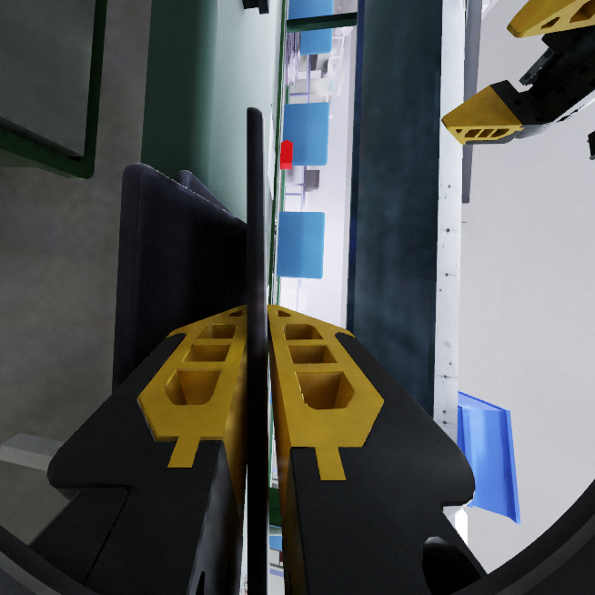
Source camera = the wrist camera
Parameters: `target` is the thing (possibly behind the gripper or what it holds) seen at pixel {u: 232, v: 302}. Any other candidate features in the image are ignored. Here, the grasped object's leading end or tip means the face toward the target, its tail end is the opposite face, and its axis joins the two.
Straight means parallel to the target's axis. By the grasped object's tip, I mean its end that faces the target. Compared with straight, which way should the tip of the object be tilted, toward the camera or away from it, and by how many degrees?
Away from the camera, 6.6°

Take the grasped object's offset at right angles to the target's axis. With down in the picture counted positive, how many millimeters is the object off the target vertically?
-12 mm

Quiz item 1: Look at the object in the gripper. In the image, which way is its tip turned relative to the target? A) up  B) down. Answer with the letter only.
B

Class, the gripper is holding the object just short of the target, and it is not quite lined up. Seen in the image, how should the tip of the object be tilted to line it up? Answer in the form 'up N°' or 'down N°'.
up 4.9°
